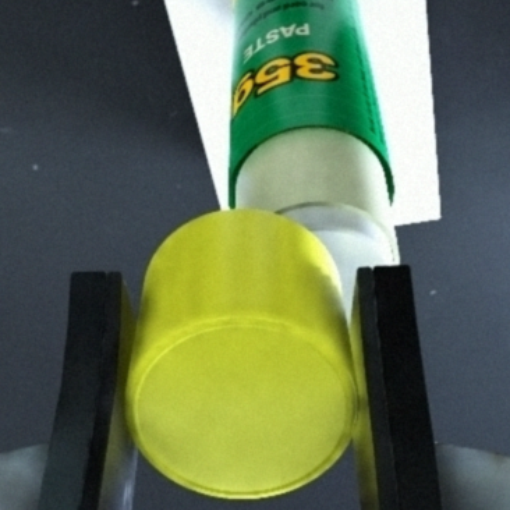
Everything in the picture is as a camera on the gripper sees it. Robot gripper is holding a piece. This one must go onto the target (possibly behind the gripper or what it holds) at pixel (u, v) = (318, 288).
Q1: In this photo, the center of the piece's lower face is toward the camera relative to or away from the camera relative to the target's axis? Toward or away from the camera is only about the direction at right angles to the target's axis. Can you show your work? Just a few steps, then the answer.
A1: Leading end at [242, 297], target at [318, 288]
Gap along the axis ≈ 5.8 mm
Pushed straight on, it lands at [242, 273]
Its miss has a component of 17.9 px toward the camera
Scale that way ≈ 4.7 px/mm
Offset = 17.9 / 4.7 = 3.8 mm
Answer: toward
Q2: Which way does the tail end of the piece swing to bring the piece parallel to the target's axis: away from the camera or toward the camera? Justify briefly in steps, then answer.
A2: Leading end at [242, 297]
20 mm back along its center line: [241, 373]
If it were straight, that would be at [241, 396]
The difference has a component of 20.2 px toward the camera
At about 4.93 px/mm, that's 20.2 / 4.93 = 4.1 mm
Its tail end leans asin(4.1 / 20) = 12° that way, so its leading end points away from the camera
Answer: away
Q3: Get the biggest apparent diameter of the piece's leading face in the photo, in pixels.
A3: 197 px
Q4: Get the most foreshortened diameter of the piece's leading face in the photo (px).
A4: 169 px
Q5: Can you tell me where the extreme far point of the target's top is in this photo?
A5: [317, 342]
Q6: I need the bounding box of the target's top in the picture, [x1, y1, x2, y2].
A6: [240, 226, 396, 342]
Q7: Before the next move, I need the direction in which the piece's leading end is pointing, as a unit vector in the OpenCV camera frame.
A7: [0.01, -0.53, 0.85]
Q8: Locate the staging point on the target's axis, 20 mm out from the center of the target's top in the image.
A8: [325, 380]
